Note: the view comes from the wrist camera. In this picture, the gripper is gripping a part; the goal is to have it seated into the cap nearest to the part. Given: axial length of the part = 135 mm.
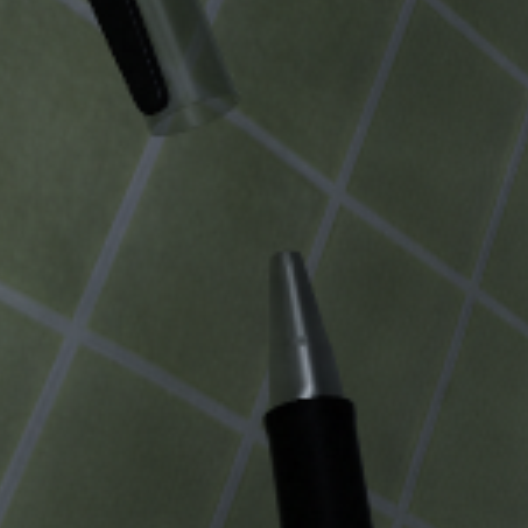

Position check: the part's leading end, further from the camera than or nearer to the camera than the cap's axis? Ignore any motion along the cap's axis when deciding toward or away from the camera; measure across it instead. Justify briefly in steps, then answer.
Leading end at (285, 255), cap at (195, 116)
Gap along the axis ≈ 17.2 mm
Pushed straight in, it lands at (220, 93)
Its miss has a component of 11.8 px nearer to the camera
Scale that way ≈ 2.57 px/mm
Offset = 11.8 / 2.57 = 4.6 mm
Answer: nearer
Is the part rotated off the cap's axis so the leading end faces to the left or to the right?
right
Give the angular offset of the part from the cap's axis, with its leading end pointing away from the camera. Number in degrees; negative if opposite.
+14
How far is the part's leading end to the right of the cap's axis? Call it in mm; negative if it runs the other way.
+3.1
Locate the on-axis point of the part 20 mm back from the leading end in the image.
(315, 459)
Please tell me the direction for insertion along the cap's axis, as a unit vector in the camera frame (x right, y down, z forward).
[-0.37, -0.91, 0.16]
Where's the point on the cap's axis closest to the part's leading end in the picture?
(258, 273)
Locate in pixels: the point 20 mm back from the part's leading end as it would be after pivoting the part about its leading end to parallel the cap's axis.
(364, 452)
